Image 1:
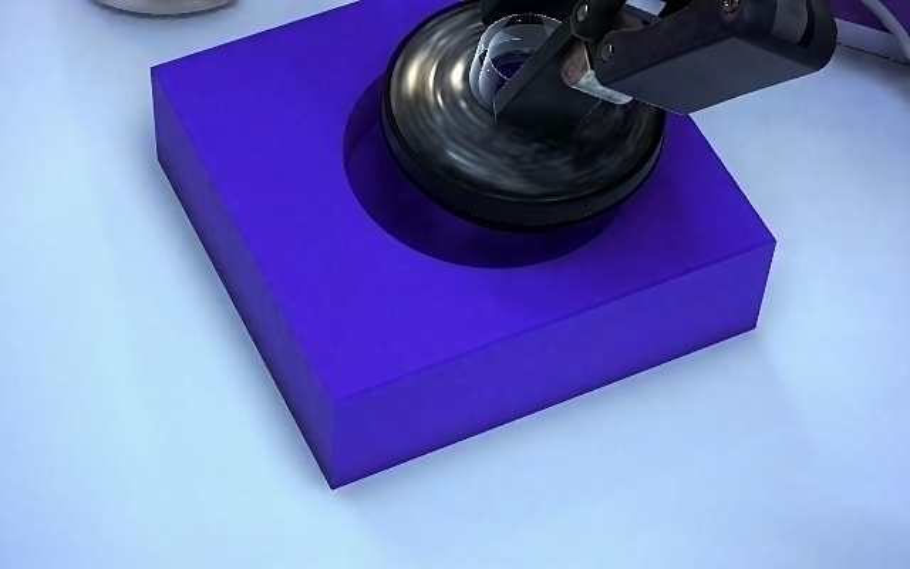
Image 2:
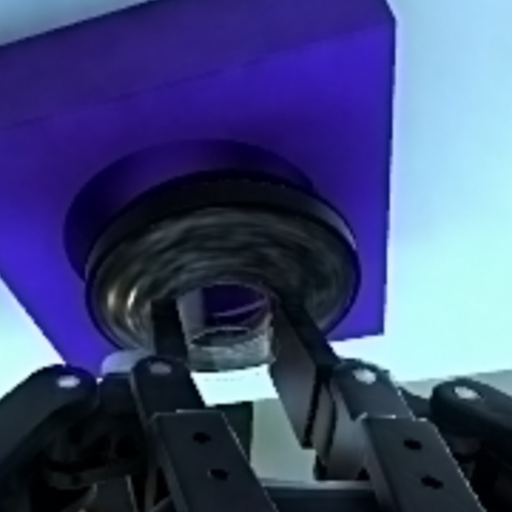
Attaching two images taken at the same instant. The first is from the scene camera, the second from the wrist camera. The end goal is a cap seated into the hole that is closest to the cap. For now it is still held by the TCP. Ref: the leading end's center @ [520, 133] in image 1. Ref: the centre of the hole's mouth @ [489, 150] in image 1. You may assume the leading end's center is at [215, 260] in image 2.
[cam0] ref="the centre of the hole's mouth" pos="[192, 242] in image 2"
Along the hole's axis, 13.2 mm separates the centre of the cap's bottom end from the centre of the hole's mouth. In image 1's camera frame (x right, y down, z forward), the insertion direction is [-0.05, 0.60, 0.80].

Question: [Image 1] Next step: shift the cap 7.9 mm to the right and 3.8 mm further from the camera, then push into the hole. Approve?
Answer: Not yet. That move goes the wrong way. Move the cap 7.9 mm to the left and 3.8 mm further from the camera. Then push it straight in.
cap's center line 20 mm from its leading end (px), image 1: [526, 85]
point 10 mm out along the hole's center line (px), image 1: [491, 127]
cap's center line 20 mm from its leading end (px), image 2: [221, 314]
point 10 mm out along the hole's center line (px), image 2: [194, 266]
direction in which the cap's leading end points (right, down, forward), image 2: [0.00, -0.79, 0.62]
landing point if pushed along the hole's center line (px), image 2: [212, 227]
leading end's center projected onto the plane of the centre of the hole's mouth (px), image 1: [517, 164]

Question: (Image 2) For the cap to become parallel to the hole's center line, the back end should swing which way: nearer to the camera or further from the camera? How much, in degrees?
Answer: 1° further

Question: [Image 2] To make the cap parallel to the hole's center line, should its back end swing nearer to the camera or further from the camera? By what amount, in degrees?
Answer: 1° further
